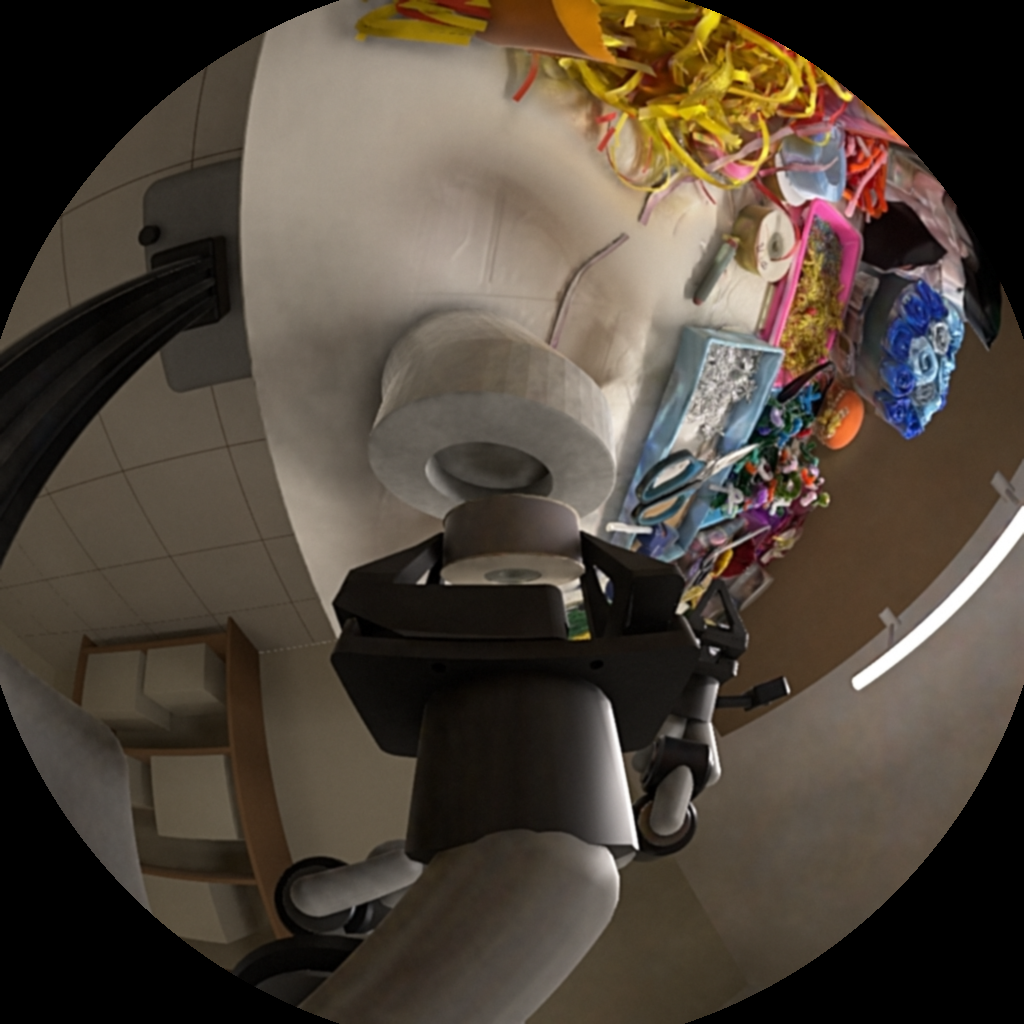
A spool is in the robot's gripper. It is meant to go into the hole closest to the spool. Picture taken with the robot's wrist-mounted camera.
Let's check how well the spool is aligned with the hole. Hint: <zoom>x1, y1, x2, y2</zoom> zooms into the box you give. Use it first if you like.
<zoom>380, 360, 690, 670</zoom>
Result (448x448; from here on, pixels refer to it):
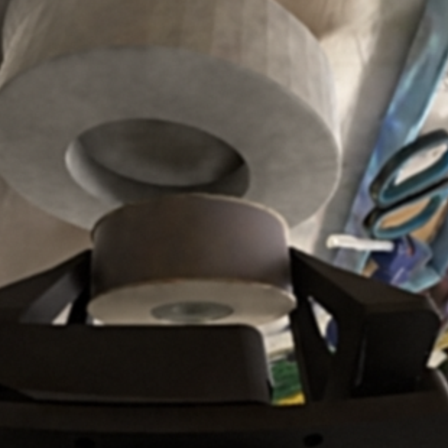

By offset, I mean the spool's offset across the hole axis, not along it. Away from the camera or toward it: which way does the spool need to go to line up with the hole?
away

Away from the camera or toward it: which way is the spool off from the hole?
toward

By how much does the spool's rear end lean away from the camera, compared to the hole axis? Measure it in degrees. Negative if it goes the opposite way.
1.5

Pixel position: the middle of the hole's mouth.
[157, 174]

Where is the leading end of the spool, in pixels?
[189, 238]

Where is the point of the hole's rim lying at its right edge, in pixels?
[249, 186]

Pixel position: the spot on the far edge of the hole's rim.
[155, 215]

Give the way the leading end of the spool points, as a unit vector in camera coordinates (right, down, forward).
[-0.02, -0.91, 0.41]

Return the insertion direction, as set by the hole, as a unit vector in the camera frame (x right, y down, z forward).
[0.10, -0.89, 0.44]

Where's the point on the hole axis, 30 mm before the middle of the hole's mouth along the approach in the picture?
[147, 247]

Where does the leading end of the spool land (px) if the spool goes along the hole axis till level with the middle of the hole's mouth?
[196, 173]

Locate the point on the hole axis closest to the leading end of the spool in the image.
[148, 239]
